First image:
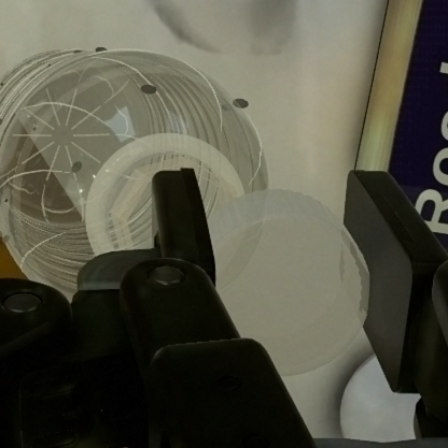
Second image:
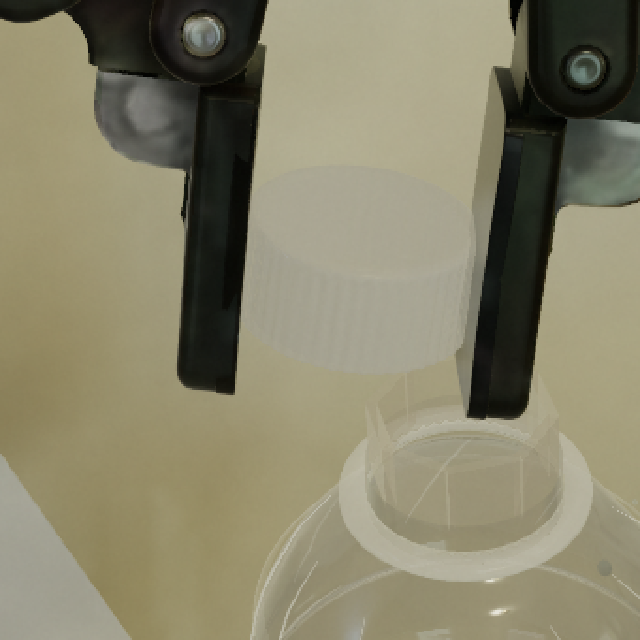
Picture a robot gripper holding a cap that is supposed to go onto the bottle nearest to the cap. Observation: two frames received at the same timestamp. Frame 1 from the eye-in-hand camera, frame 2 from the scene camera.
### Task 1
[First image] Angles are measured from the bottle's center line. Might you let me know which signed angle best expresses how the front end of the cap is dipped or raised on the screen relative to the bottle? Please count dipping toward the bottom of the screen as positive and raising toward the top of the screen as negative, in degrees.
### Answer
-7°
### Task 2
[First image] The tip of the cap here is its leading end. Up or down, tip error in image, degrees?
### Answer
Up 7°
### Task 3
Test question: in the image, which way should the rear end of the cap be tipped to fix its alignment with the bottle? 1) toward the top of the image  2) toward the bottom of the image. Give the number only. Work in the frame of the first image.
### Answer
1
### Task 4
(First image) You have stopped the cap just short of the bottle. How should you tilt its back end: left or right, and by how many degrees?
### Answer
Right, 10°
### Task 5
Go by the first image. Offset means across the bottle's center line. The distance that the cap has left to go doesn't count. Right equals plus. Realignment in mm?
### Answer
-12.9 mm
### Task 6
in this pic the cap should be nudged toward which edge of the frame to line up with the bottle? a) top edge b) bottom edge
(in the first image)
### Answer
a
